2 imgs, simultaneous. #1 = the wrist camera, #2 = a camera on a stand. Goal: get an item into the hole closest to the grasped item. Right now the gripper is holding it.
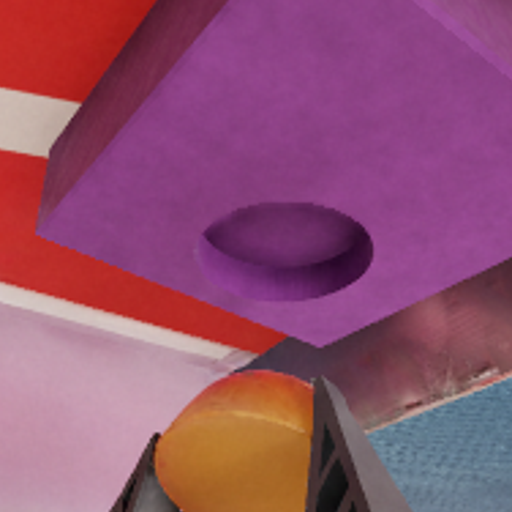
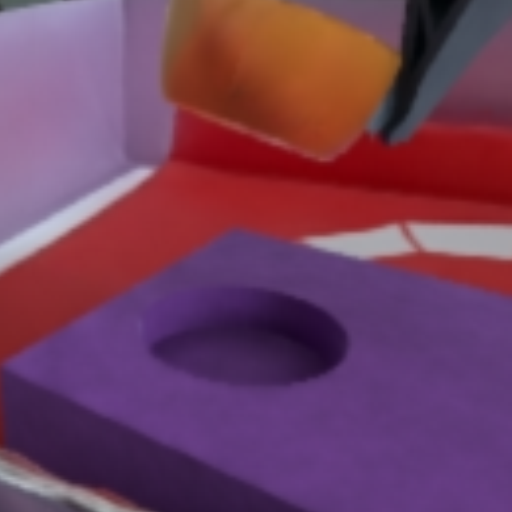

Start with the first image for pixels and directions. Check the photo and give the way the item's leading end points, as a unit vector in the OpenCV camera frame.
[0.28, -0.68, 0.67]
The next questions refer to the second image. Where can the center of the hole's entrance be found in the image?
[240, 330]
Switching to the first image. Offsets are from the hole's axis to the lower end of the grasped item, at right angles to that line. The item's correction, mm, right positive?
1.6 mm
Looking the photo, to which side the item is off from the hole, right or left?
Left
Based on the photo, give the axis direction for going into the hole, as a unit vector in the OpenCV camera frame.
[0.06, -0.92, 0.40]
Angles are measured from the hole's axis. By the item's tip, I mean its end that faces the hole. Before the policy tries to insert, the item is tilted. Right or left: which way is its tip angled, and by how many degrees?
Right, 11 degrees
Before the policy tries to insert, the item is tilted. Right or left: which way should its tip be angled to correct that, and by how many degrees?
Left, 11 degrees
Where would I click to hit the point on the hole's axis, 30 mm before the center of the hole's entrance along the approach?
[281, 383]
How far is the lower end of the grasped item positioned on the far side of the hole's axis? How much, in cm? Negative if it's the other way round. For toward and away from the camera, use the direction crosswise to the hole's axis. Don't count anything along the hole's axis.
0.30
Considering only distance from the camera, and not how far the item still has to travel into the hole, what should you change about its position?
Move it closer to the camera
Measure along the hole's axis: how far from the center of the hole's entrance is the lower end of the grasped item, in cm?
3.74 cm
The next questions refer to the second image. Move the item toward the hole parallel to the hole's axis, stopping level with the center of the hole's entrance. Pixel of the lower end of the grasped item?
[223, 326]
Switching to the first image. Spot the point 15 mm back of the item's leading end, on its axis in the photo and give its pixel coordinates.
[256, 481]
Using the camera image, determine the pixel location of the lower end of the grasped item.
[272, 423]
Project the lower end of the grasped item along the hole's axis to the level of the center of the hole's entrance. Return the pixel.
[275, 265]
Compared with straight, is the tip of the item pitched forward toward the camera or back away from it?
The tip is pitched back away from the camera.
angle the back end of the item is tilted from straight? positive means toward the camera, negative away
+22°
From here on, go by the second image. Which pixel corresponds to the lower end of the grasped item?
[243, 130]
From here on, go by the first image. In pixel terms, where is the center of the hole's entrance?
[282, 257]
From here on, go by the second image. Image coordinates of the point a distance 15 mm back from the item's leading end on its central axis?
[284, 38]
